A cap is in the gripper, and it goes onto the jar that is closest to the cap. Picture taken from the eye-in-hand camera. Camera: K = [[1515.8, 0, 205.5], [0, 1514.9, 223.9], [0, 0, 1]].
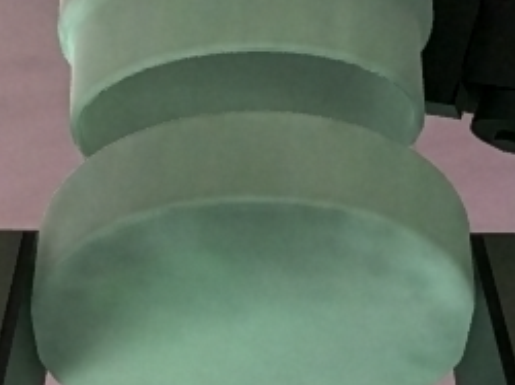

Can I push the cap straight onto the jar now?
No. Swing the cap's tail end 15° away from the viewer, pivoting on its leading end. Move the cap 2.3 mm toward the viewer. Then slide it straight on.
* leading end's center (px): (253, 247)
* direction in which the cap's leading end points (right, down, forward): [0.00, -0.80, 0.60]
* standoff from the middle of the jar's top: 14.9 mm
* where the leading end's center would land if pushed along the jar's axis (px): (250, 141)
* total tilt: 15°
